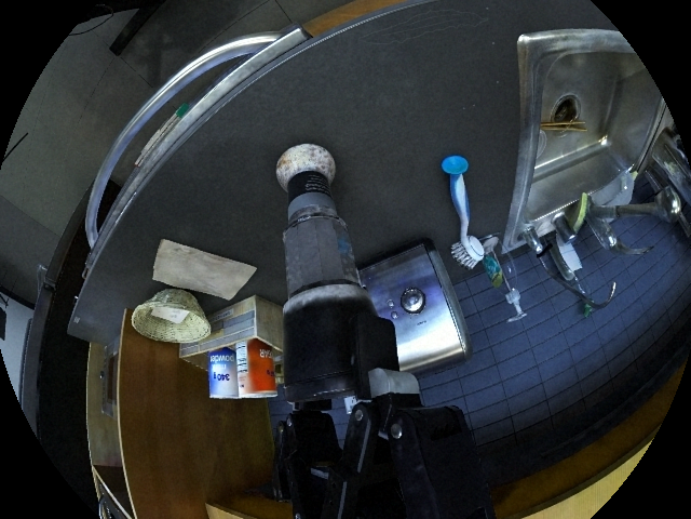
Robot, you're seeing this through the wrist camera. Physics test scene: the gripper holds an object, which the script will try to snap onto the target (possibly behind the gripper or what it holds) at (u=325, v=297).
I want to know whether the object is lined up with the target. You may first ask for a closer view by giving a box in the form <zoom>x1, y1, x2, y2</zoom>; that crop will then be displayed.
<zoom>190, 220, 410, 440</zoom>
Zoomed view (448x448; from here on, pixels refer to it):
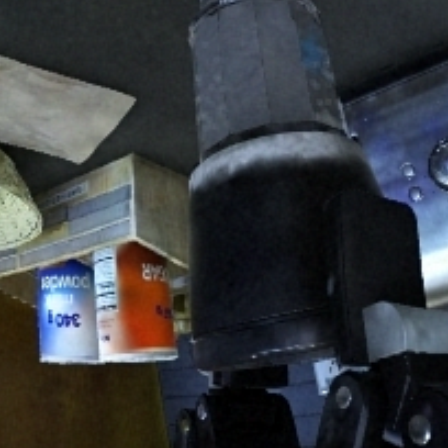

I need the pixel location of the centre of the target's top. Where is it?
[276, 157]

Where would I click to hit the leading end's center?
[278, 172]

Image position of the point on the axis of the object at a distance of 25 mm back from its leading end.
[294, 257]

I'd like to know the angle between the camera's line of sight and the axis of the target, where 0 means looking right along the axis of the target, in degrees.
66

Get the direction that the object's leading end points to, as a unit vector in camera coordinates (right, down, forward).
[-0.20, -0.83, 0.53]

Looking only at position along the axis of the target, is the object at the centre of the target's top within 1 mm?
No

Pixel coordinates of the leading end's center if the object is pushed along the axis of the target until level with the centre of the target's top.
[271, 135]

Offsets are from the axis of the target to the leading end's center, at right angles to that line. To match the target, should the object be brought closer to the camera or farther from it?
Farther

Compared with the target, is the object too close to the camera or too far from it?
Too close
